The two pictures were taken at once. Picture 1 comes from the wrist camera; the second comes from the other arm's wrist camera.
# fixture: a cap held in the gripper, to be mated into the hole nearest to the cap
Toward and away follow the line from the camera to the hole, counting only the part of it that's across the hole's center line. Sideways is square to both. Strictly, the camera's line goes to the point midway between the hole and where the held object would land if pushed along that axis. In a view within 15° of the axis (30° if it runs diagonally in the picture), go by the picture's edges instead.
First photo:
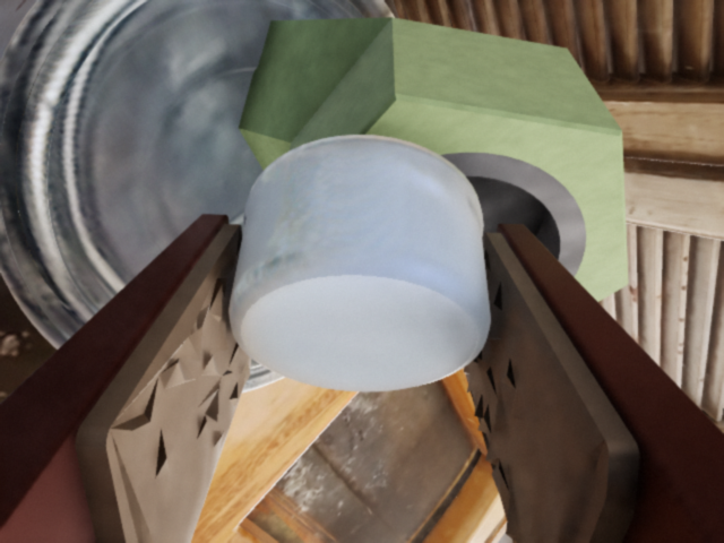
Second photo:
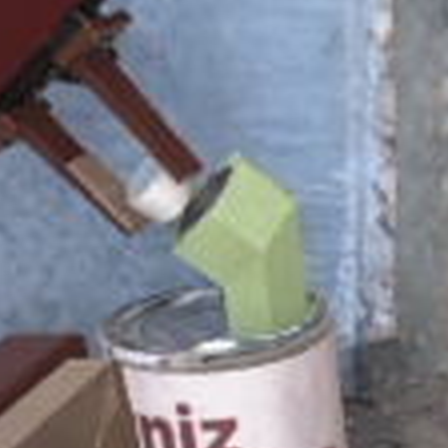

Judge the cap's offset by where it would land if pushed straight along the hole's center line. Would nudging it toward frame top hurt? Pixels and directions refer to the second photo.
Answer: No

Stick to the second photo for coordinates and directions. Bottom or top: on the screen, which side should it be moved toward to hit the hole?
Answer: top

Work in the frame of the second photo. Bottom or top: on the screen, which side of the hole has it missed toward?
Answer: bottom

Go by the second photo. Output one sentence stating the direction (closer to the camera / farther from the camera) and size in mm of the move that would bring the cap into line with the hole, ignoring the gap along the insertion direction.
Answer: Move it 17.8 mm closer to the camera.

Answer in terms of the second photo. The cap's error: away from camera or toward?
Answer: Away from the camera.

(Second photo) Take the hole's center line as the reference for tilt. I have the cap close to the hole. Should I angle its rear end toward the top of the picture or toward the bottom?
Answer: Top

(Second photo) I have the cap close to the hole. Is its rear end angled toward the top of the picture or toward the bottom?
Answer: Bottom

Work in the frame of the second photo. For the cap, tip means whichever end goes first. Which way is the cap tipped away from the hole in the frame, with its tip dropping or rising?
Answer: rising

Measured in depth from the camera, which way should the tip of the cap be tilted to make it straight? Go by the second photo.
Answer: Toward the camera

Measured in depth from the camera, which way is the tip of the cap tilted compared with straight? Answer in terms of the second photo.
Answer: Away from the camera

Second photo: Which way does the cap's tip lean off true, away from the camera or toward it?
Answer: Away
